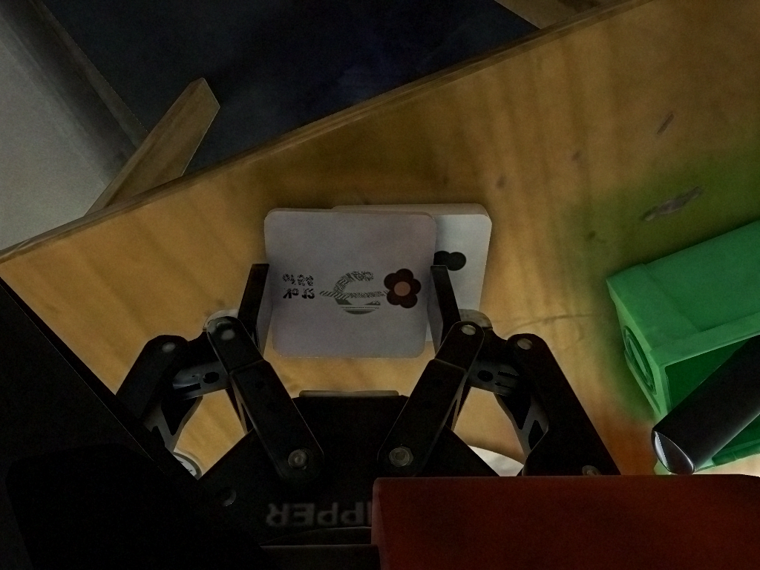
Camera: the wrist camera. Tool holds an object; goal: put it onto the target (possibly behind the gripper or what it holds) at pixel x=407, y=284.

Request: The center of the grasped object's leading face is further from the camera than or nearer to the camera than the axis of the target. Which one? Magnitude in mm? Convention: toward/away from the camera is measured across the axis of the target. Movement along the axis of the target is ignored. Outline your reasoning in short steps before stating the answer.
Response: Leading end at (350, 286), target at (407, 284)
Gap along the axis ≈ 7.6 mm
Pushed straight on, it lands at (350, 276)
Its miss has a component of 11.7 px nearer to the camera
Scale that way ≈ 1.81 px/mm
Offset = 11.7 / 1.81 = 6.5 mm
Final answer: 6.5 mm nearer
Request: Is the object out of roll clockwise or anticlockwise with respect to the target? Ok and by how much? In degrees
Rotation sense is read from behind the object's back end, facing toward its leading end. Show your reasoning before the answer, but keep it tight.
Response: Across its leading end, its midline runs from (270, 285) to (429, 288)
Matched to the target, that would run from (270, 287) to (429, 286)
So it's rolled about 2° clockwise
Final answer: 2° clockwise
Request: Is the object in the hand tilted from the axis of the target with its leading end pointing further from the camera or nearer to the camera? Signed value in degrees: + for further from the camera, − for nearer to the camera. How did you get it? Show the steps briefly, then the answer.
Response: Leading end at (350, 286)
10 mm back along its center line: (349, 297)
If it were straight, that would be at (350, 300)
The difference has a component of 2.6 px nearer to the camera
At about 1.92 px/mm, that's 2.6 / 1.92 = 1.4 mm
Its back end leans asin(1.4 / 10) = 8° that way, so its leading end points further from the camera
Final answer: 8
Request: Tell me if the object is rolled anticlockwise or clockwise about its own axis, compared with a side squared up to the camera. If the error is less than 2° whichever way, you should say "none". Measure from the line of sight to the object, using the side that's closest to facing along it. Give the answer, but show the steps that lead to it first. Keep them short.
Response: Across its leading end, its midline runs from (270, 285) to (429, 288)
Square to the camera, that would run from (269, 283) to (429, 289)
So it's rolled about 1° anticlockwise
Final answer: none
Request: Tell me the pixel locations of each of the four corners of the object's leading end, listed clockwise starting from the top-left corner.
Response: (264, 207), (436, 211), (422, 353), (275, 352)
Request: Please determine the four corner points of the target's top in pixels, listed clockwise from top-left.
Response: (326, 215), (496, 214), (473, 341), (332, 343)
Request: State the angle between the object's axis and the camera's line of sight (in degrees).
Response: 28
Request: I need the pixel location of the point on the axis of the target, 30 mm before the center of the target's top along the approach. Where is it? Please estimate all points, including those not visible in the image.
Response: (414, 327)
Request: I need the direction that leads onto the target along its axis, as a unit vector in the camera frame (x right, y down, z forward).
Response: [-0.04, -0.58, 0.81]
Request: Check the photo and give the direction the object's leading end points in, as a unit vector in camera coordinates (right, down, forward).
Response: [-0.04, -0.46, 0.89]
